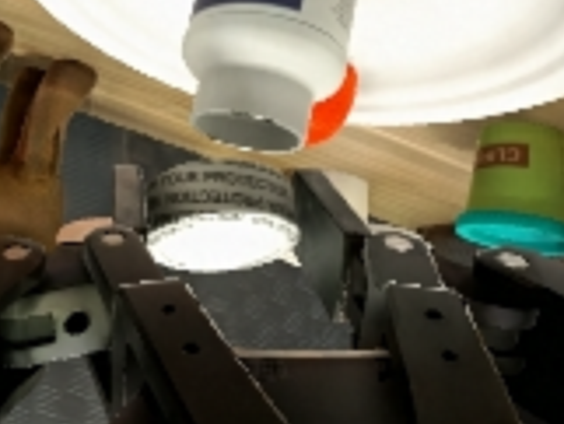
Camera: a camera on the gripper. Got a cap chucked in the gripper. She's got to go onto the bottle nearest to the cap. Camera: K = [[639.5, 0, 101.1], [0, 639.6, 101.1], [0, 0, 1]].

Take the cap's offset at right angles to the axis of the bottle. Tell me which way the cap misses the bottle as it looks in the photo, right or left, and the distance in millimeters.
Left, 5.0 millimeters
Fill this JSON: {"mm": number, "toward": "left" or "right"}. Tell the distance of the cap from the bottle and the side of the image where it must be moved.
{"mm": 5.0, "toward": "right"}
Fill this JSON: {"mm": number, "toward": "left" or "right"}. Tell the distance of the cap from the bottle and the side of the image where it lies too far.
{"mm": 5.0, "toward": "left"}
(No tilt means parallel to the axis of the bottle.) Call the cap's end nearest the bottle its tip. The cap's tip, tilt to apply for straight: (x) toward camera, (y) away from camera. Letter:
x
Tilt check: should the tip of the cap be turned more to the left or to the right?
right
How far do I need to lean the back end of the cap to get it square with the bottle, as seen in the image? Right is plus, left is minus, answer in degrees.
-17°
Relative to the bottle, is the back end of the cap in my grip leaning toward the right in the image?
Yes
